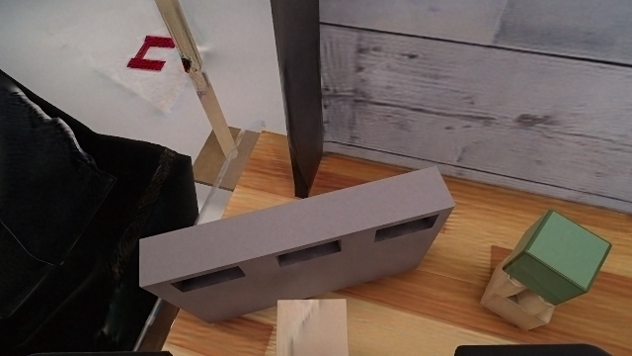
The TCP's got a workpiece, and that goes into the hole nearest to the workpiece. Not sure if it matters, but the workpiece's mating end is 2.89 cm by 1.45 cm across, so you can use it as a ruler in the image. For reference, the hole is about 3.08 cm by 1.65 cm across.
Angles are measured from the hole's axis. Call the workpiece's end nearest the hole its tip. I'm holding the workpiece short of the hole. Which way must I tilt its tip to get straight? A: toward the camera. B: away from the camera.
B
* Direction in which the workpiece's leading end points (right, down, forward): [-0.01, -0.89, 0.45]
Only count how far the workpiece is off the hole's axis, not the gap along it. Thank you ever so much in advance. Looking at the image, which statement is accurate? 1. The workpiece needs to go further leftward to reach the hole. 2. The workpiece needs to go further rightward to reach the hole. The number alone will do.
2
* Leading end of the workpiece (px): [312, 301]
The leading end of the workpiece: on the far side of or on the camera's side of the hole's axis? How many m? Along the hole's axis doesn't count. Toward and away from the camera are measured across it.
0.0024 m to the camera's side
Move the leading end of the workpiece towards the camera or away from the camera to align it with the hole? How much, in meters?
0.0024 m away
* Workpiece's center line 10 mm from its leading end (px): [312, 326]
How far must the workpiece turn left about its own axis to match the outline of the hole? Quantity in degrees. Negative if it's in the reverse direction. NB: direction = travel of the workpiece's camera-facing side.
2
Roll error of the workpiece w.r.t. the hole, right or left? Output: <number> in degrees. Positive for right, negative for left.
2
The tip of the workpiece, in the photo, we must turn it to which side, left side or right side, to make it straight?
left
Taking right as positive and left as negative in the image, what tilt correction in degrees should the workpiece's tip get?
-13°
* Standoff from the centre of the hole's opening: 0.0219 m
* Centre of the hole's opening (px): [309, 253]
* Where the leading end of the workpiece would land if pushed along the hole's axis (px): [300, 254]
